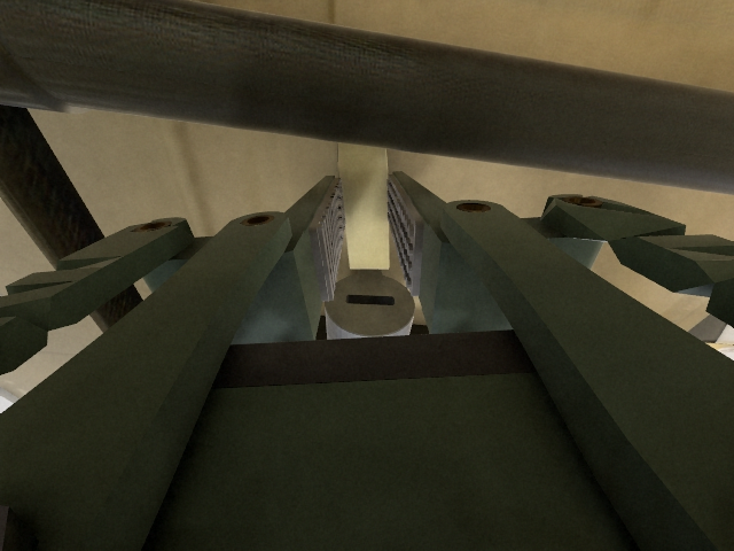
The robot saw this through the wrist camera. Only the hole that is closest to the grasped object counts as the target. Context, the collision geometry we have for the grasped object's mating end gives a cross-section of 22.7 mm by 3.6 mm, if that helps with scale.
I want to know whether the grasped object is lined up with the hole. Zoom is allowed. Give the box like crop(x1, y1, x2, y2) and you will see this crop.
crop(230, 120, 500, 390)
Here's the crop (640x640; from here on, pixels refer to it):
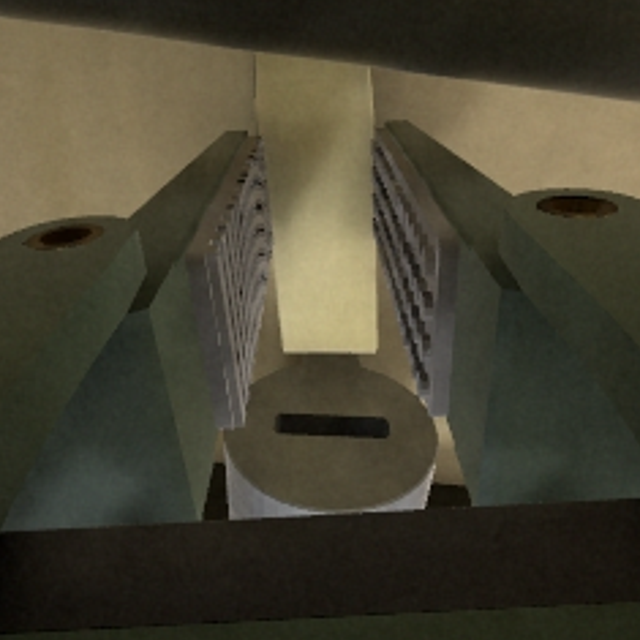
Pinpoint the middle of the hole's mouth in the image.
(331, 425)
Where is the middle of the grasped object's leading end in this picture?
(330, 351)
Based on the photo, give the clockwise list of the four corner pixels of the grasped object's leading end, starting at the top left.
(284, 348), (377, 346), (377, 354), (282, 355)
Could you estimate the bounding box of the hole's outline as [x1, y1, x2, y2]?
[272, 412, 390, 438]
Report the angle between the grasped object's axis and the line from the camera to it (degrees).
60.4
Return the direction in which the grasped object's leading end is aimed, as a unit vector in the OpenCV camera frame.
[0.06, 0.85, 0.52]
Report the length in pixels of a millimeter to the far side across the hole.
3.0
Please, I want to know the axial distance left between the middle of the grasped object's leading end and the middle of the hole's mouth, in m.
0.0085
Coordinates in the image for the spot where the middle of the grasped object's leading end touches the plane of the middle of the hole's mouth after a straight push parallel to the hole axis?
(328, 378)
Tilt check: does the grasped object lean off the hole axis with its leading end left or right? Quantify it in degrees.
6.9° right
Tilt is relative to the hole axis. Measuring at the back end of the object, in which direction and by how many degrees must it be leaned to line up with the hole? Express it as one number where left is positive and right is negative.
-6.9°
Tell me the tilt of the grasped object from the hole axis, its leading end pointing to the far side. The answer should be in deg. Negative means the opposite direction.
-5.8
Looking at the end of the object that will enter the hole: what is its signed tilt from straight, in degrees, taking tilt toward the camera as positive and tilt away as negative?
5.8°
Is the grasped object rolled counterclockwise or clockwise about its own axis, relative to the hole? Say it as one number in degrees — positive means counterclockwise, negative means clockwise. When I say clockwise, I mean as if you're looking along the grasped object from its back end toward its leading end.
-3.8
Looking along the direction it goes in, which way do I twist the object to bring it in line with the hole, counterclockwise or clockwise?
Twist it 3.8° counterclockwise.
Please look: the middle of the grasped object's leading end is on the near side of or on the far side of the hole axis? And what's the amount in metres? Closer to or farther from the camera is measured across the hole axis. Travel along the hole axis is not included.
0.0167 m to the far side
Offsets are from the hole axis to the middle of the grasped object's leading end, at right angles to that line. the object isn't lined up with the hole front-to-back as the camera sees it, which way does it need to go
forward, toward the camera
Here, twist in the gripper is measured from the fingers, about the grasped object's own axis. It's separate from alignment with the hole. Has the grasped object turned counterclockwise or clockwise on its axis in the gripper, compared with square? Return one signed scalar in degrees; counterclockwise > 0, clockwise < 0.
-5.2
